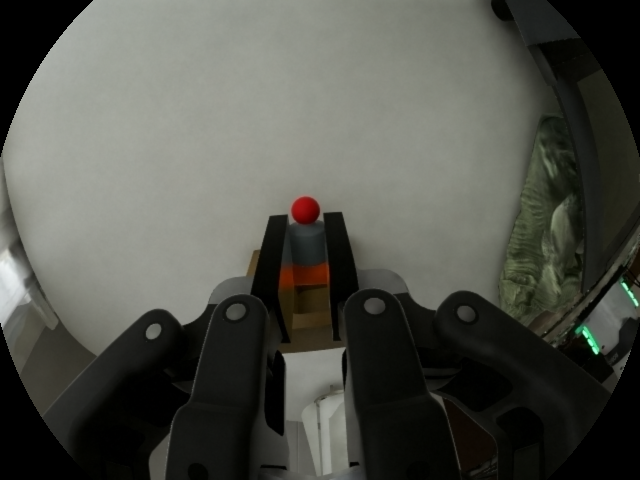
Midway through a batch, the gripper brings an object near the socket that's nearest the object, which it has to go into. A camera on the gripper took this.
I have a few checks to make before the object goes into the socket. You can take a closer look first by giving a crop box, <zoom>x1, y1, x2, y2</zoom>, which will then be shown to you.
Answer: <zoom>230, 110, 470, 350</zoom>
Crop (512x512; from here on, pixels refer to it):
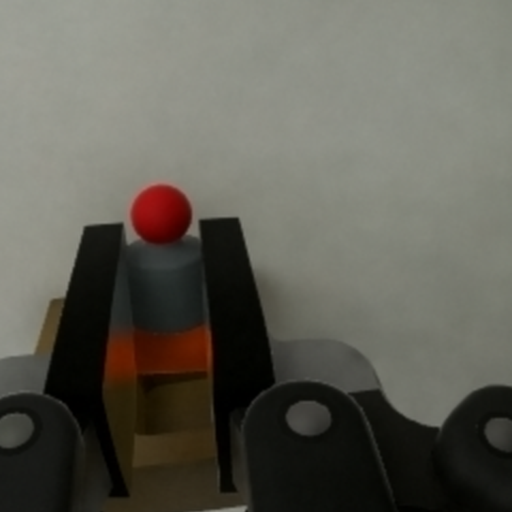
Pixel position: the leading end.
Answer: (173, 346)
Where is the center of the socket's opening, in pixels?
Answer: (180, 385)
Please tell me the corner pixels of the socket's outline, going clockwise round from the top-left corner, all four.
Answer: (133, 353), (226, 339), (238, 423), (127, 438)
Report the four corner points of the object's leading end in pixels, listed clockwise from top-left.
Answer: (135, 322), (211, 317), (217, 375), (127, 380)
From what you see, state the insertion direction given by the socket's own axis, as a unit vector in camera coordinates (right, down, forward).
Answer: [0.18, 0.81, 0.56]
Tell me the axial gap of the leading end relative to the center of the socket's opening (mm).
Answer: 16
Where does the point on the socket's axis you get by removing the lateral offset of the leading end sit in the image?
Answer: (164, 330)
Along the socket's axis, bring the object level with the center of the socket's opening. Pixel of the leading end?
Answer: (189, 402)
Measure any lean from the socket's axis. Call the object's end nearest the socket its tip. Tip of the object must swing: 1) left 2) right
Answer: 2
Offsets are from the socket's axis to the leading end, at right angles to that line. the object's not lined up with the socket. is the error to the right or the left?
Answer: to the right
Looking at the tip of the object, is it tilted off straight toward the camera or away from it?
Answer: Toward
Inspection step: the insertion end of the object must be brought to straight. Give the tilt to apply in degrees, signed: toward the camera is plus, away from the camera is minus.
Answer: -5.0°
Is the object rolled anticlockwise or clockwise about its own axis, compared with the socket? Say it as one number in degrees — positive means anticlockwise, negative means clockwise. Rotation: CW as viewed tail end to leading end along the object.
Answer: 0.0
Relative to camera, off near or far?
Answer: Near
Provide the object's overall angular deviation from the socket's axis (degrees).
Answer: 9.8
